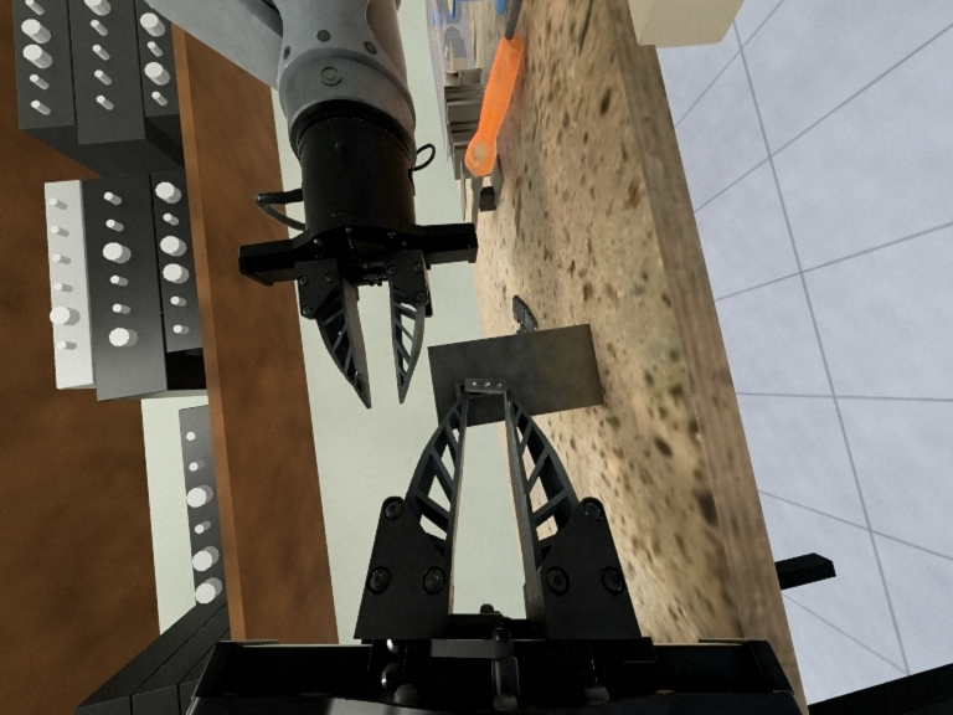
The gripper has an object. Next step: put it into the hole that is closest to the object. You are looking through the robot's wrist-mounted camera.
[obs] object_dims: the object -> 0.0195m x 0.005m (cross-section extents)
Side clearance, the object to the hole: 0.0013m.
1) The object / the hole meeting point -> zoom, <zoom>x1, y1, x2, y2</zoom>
<zoom>400, 340, 530, 470</zoom>
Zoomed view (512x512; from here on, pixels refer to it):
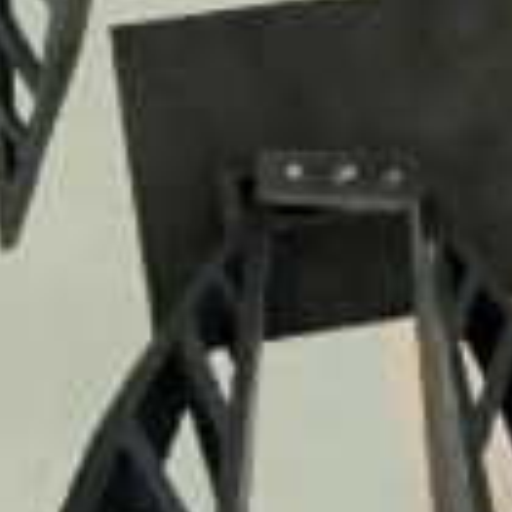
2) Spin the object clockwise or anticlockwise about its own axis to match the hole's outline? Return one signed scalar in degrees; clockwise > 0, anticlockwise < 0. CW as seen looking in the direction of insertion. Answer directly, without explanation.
-12
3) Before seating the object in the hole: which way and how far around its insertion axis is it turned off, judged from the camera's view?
clockwise 12°
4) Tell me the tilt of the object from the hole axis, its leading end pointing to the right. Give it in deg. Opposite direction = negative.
4
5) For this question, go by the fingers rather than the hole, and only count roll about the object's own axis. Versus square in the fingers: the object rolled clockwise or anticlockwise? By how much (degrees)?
2 degrees clockwise
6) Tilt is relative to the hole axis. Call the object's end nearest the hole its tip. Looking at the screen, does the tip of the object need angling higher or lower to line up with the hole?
Higher
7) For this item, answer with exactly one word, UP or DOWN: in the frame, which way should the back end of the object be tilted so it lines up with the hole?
DOWN
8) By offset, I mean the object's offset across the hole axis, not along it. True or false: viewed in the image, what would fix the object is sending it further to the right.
False
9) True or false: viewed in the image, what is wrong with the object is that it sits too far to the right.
True
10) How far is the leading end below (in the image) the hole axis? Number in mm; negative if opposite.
-0.6
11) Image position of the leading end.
x=334, y=188
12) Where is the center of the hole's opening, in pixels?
x=315, y=191
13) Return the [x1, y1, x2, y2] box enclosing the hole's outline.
[237, 153, 394, 229]
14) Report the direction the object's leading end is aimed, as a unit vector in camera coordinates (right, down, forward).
[-0.01, 0.17, 0.99]
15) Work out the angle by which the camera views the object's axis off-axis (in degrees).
4
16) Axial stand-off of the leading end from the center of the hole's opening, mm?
Can't tell exactly from nearly end-on: probably 6 to 23 mm. A side view would help.
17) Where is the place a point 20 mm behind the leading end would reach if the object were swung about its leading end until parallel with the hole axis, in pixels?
x=350, y=192
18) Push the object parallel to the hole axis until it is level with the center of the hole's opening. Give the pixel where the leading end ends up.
x=327, y=187
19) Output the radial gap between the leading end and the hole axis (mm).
1.9
